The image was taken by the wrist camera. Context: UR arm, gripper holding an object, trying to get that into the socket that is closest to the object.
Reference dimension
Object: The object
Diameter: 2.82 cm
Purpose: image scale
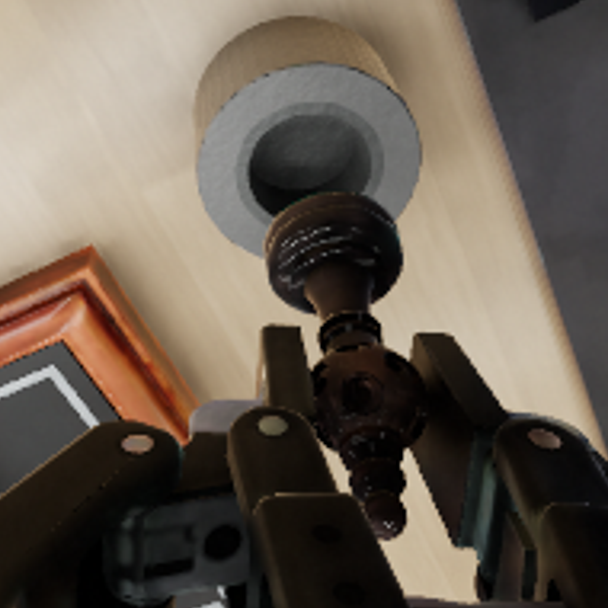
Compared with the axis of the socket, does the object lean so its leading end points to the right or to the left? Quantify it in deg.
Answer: 3 deg right

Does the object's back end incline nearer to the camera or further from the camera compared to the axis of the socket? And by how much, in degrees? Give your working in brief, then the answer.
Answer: Leading end at [329, 241]
50 mm back along its center line: [368, 434]
If it were straight, that would be at [376, 400]
The difference has a component of 33.7 px further from the camera
At about 4.41 px/mm, that's 33.7 / 4.41 = 7.6 mm
Its back end leans asin(7.6 / 50) = 9° that way, so its leading end points nearer to the camera
Final answer: 9 deg further
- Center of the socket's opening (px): [309, 171]
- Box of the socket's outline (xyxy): [247, 114, 371, 224]
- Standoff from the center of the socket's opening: 36.2 mm
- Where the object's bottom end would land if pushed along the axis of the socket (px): [306, 163]
